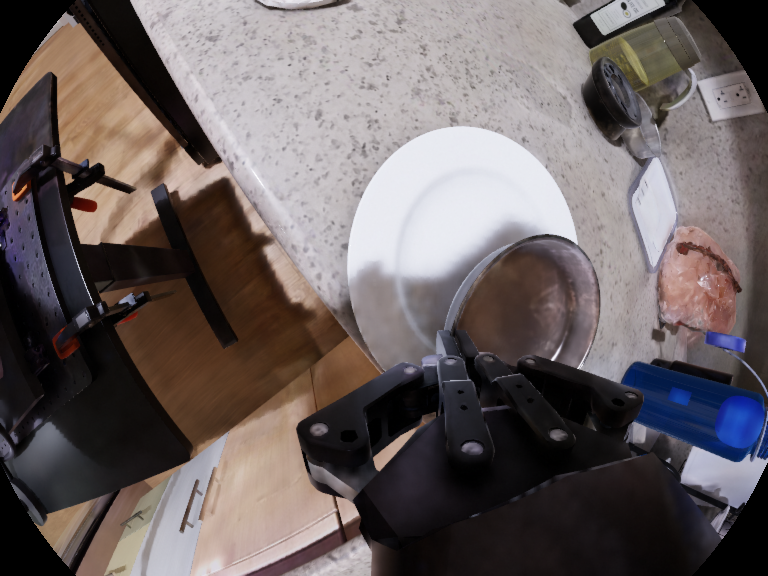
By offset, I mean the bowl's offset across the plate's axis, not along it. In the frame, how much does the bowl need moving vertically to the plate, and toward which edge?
39 mm, toward the top edge

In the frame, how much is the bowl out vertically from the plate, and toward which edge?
39 mm, toward the bottom edge

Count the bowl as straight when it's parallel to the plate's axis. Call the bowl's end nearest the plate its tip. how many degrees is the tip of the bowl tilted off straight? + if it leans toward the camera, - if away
-3°

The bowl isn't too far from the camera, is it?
Yes, it is.

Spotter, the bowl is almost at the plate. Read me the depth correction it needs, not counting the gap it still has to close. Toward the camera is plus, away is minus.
+11 mm

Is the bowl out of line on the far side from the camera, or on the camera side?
On the far side from the camera, 11 mm.

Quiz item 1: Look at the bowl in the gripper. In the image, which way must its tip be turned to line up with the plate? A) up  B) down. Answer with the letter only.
B
